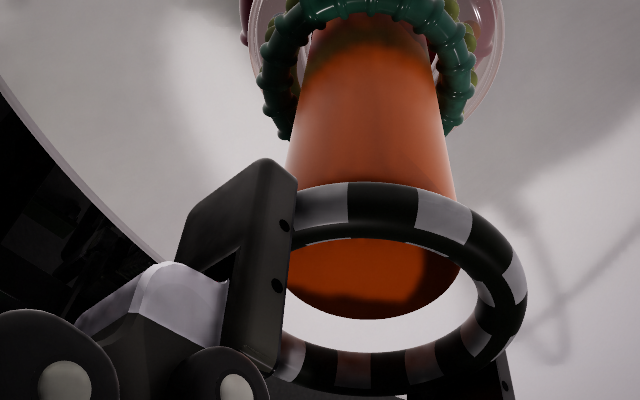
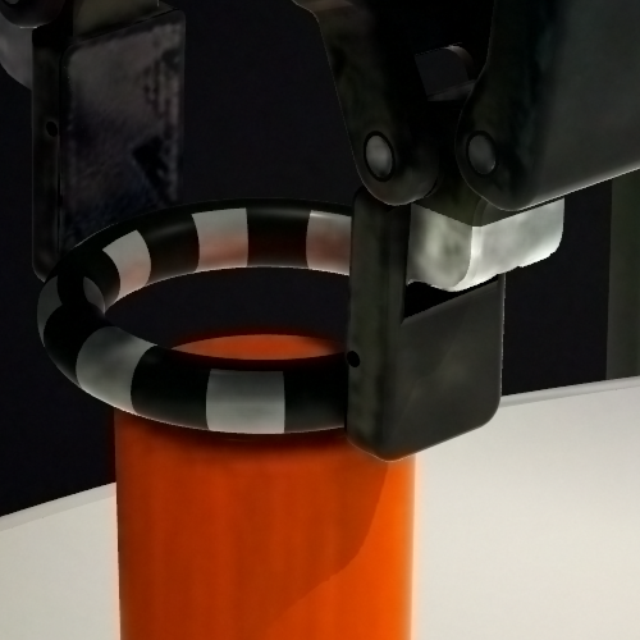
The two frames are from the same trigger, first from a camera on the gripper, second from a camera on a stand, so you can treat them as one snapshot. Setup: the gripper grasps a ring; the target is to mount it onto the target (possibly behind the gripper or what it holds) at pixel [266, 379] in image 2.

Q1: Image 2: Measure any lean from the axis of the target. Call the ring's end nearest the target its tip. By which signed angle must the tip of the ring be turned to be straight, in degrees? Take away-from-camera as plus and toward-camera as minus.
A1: -4.2°

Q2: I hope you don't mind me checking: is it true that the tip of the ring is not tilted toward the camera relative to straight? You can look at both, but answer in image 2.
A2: Yes

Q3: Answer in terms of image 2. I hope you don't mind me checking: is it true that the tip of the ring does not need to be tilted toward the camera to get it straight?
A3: No

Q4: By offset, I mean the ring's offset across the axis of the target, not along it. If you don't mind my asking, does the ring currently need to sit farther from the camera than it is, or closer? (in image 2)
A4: farther
